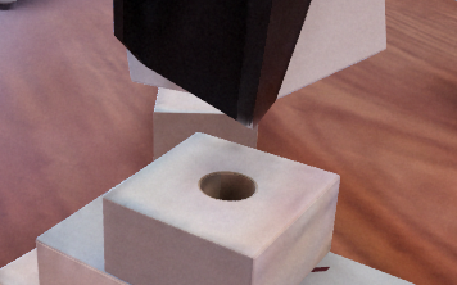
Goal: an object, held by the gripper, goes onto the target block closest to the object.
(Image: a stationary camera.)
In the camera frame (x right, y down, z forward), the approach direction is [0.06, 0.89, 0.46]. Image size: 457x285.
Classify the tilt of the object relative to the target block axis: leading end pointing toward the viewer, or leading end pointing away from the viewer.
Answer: toward

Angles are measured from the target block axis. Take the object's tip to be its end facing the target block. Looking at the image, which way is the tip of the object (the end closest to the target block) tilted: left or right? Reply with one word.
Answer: right

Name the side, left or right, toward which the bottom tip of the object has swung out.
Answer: right

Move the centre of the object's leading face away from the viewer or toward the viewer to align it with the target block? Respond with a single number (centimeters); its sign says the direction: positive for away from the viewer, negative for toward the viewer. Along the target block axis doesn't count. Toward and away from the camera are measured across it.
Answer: -0.9

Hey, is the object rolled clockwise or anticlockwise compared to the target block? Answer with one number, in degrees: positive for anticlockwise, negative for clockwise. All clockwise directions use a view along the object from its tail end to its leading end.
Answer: -13

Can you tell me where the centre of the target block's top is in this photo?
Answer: [222, 185]

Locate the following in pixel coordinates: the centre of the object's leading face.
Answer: [254, 66]

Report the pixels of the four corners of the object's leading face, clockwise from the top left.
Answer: [129, 82], [250, 35], [388, 49], [259, 108]

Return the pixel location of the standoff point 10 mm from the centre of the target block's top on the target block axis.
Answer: [225, 132]

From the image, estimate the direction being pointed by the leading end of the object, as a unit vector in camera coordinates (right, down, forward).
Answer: [0.18, 0.92, 0.34]

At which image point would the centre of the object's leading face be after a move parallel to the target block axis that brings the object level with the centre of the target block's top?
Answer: [247, 160]

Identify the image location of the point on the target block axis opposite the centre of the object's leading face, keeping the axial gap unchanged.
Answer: [227, 87]
